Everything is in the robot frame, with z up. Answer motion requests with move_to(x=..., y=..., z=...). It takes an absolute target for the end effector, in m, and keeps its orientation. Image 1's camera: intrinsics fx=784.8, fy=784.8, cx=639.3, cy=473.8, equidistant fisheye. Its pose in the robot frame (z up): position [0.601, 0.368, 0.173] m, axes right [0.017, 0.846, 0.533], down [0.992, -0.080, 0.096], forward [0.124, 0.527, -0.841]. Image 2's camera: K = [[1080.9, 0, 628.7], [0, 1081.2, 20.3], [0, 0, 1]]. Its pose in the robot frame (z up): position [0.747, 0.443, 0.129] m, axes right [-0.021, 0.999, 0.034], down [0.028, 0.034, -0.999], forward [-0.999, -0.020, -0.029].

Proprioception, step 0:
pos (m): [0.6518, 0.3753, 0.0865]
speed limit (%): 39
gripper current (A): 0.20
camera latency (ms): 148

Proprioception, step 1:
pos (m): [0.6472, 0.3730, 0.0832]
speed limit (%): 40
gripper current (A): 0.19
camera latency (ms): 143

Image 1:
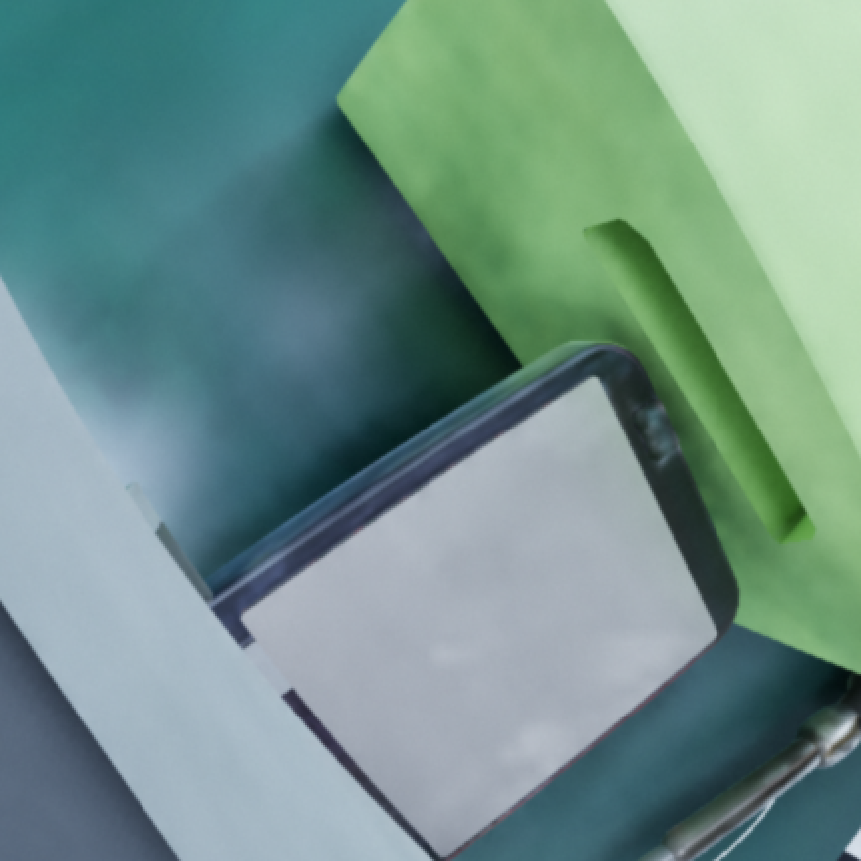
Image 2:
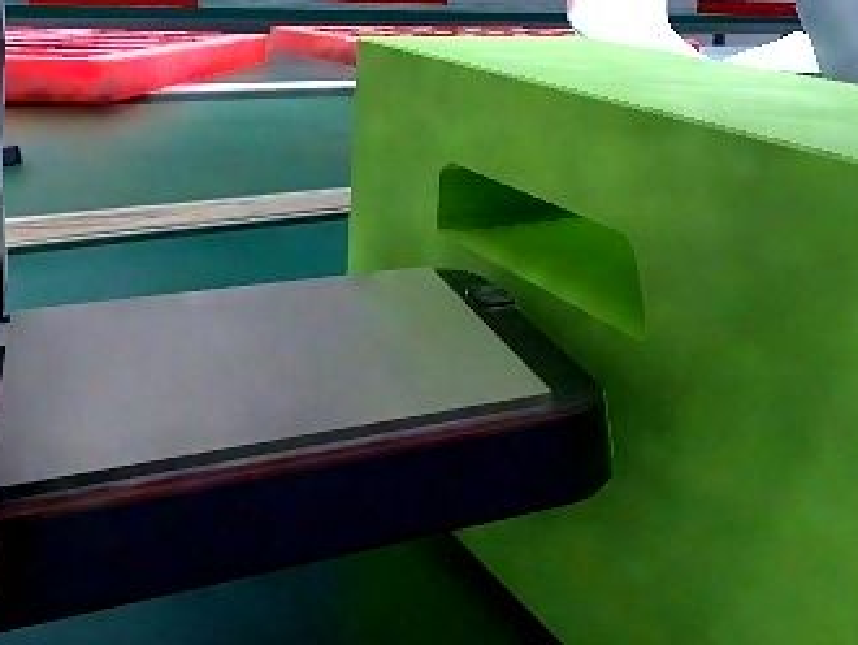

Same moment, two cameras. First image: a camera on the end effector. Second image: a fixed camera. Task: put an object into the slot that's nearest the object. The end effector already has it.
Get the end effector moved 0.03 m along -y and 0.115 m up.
move_to(x=0.6472, y=0.3430, z=0.1982)
